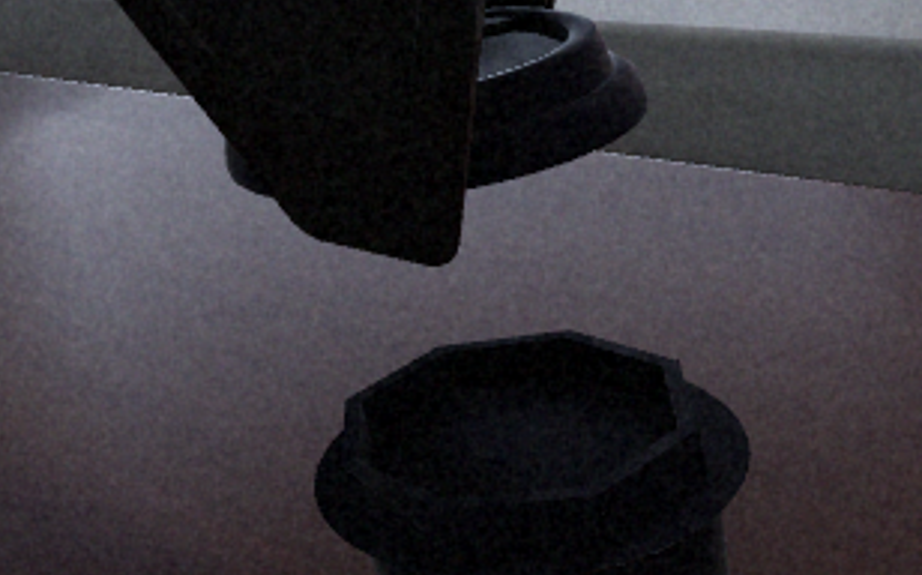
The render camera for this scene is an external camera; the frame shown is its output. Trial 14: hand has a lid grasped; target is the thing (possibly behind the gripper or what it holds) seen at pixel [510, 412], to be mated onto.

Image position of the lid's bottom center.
(430, 133)

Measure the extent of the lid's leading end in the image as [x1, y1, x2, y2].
[228, 72, 649, 203]

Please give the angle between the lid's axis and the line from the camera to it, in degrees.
74 degrees

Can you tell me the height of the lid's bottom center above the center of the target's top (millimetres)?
22.7 mm

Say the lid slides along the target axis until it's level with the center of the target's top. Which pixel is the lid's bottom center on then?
(490, 367)

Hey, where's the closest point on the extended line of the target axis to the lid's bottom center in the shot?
(447, 165)

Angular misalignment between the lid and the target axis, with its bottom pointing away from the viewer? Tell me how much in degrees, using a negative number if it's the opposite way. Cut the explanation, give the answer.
-4

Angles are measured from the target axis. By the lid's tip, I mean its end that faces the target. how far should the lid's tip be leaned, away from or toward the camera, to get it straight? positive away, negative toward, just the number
+4°

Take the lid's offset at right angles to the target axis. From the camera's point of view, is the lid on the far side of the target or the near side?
The far side

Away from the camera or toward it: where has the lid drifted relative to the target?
Away from it
